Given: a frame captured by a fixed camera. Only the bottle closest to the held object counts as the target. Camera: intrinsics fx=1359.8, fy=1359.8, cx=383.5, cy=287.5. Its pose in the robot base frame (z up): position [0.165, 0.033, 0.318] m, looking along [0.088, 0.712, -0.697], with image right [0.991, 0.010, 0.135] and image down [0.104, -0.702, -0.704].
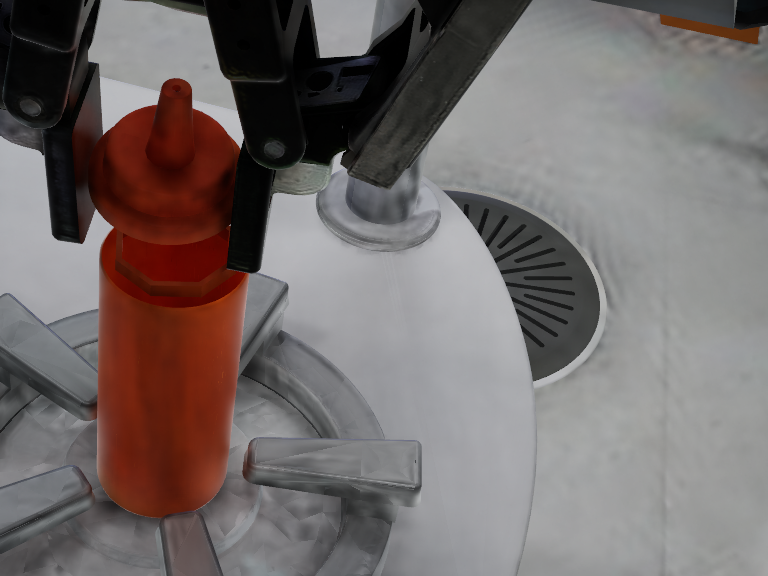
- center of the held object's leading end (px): (168, 184)
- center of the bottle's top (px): (176, 243)
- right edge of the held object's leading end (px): (247, 188)

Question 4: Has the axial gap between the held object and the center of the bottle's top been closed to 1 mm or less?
no
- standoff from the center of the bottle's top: 1.81 cm
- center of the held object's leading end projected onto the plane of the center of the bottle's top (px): (166, 243)
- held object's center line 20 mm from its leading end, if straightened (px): (170, 114)

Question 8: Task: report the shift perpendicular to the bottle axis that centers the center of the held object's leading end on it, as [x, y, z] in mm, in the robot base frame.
[2.2, 0.2, 0.0]

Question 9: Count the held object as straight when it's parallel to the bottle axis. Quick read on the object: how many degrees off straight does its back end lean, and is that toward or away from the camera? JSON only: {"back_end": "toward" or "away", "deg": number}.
{"back_end": "toward", "deg": 9}

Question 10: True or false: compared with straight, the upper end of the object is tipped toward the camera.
True

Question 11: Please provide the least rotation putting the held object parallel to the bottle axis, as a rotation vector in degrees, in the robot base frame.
[-9, -1, 0]

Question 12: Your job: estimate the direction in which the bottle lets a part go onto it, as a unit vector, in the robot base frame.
[0.00, 0.00, -1.00]

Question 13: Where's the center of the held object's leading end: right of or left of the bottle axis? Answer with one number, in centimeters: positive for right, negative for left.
-0.22

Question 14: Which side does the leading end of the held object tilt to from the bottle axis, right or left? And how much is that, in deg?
0°
